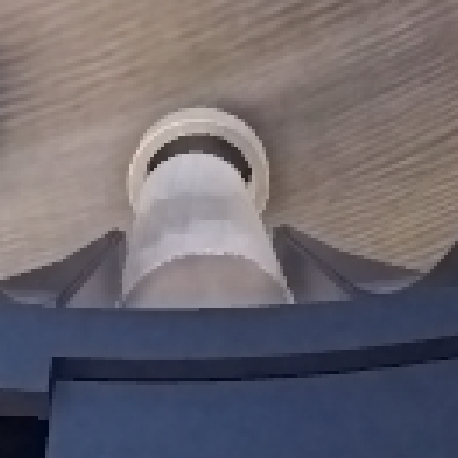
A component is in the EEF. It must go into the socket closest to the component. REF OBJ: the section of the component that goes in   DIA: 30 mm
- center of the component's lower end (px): [194, 205]
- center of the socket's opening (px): [198, 185]
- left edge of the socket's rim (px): [141, 180]
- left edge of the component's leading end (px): [139, 200]
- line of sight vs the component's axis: 14°
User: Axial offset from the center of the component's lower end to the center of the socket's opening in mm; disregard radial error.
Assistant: Can't tell exactly from this far: roughly 2 to 28 mm. A closer look would help.
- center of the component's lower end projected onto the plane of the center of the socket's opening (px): [197, 180]
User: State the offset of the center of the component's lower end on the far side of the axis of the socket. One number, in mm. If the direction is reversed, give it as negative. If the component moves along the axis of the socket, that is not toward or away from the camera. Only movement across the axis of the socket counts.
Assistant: -1.6
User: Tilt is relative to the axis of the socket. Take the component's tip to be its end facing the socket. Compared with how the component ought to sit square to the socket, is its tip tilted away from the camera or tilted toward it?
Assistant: Away from the camera
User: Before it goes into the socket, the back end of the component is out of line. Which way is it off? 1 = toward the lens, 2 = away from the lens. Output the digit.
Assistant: 1
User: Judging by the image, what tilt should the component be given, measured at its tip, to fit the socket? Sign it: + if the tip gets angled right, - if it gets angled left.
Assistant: 2°
